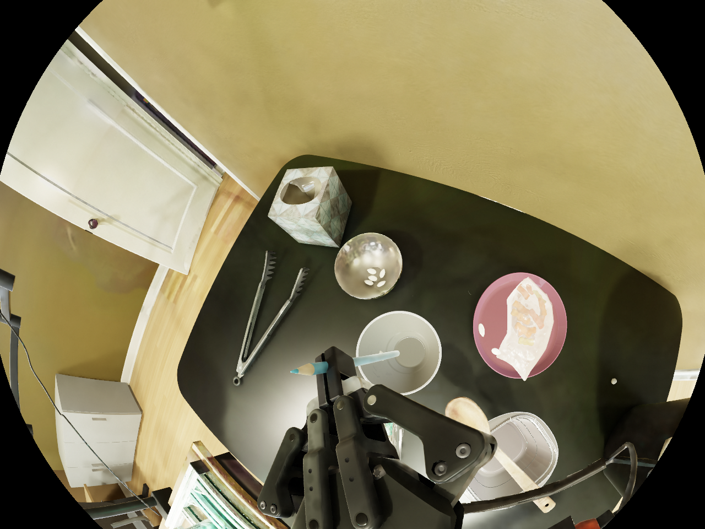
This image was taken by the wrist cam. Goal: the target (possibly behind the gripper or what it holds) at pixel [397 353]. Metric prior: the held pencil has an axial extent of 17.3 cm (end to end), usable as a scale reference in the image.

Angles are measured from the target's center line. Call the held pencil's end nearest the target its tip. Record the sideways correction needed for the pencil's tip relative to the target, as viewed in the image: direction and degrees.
Left, 10°
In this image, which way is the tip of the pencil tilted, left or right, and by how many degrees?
Right, 10 degrees
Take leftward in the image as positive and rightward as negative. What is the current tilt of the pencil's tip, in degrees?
-10°
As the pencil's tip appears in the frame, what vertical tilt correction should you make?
Tip tilted down
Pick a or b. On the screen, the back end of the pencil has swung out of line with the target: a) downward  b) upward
a
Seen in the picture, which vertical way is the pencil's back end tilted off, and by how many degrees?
Down, 3°
